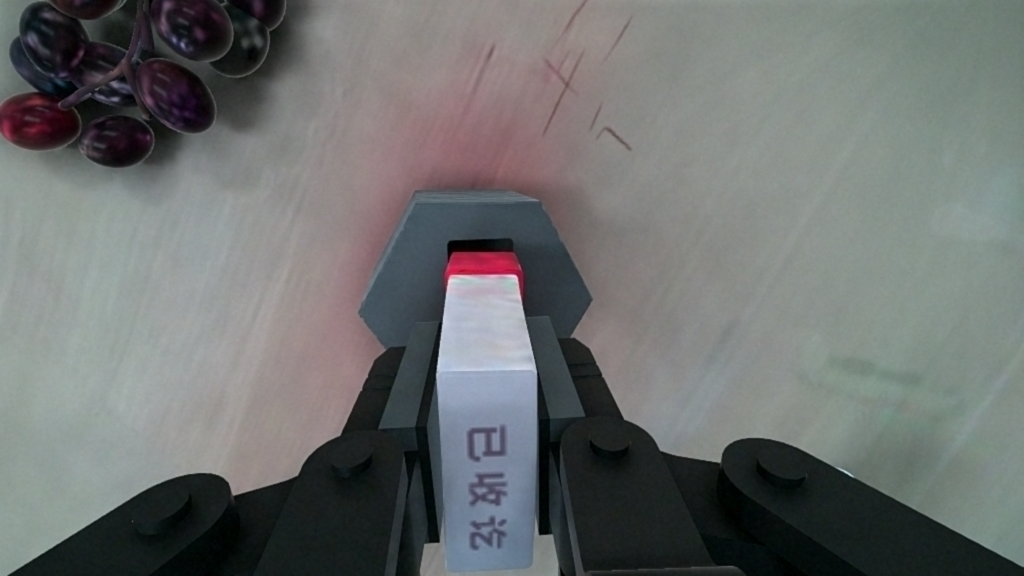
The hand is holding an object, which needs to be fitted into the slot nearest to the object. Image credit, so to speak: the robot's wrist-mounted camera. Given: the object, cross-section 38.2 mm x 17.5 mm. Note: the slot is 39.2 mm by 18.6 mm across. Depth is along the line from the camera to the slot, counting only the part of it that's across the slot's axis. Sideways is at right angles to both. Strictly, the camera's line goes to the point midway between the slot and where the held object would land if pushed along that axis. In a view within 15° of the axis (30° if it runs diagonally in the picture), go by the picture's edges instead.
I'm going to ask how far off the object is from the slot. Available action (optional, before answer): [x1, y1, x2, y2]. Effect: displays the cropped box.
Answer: [250, 146, 680, 576]
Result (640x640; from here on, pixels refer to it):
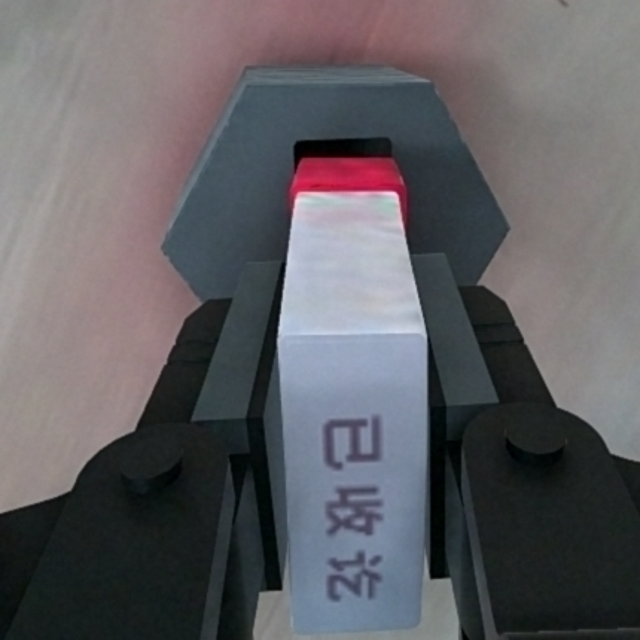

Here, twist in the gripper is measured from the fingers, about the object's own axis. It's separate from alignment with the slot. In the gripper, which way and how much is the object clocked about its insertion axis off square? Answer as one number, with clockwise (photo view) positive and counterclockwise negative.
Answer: 2°

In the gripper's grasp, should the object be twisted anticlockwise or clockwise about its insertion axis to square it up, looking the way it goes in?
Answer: Anticlockwise

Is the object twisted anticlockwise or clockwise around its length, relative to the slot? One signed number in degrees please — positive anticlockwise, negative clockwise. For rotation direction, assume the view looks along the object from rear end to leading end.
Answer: -1

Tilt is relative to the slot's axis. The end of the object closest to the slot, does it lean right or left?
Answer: It leans right.

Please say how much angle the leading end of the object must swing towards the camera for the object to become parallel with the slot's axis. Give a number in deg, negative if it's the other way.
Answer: +3

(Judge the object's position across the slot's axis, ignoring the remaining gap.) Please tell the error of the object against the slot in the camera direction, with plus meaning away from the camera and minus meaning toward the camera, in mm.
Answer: +2 mm

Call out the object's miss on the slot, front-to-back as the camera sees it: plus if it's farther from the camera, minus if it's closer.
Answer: +2 mm
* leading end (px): (348, 257)
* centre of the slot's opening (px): (345, 239)
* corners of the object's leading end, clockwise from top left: (299, 157), (396, 157), (393, 348), (303, 350)
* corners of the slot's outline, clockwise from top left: (293, 140), (392, 137), (391, 327), (300, 335)
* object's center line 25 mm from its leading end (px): (349, 313)
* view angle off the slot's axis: 20°
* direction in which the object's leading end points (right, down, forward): [-0.07, -0.27, 0.96]
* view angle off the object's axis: 20°
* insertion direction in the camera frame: [-0.20, -0.27, 0.94]
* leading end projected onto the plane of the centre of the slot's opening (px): (344, 248)
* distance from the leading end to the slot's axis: 2 mm
